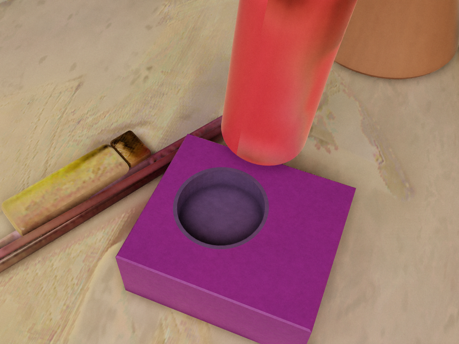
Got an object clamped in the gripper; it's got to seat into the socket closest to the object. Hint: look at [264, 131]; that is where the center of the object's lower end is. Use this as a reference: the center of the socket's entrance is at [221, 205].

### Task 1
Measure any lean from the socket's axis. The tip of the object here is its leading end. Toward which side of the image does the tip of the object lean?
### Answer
Left

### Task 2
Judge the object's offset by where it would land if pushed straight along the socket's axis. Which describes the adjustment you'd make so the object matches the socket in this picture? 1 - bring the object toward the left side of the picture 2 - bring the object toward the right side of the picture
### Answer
1

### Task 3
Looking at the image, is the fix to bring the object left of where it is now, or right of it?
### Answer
The fix is to bring it left.

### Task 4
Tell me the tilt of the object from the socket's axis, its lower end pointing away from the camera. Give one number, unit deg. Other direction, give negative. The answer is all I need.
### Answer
1

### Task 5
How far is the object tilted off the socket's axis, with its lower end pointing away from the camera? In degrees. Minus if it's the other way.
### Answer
1

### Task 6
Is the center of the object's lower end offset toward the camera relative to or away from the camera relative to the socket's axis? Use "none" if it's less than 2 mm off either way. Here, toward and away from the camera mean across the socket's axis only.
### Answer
Away

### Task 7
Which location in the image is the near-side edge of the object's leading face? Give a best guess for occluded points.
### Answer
[262, 167]

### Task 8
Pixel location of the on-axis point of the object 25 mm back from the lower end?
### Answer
[274, 90]

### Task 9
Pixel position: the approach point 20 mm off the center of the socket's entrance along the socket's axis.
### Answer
[222, 179]

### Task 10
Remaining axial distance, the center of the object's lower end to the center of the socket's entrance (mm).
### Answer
23.5 mm

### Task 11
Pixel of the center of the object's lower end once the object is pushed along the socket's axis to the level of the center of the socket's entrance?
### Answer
[259, 164]

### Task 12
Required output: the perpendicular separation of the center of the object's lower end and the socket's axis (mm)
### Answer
28.7

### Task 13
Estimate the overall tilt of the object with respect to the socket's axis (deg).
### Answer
5
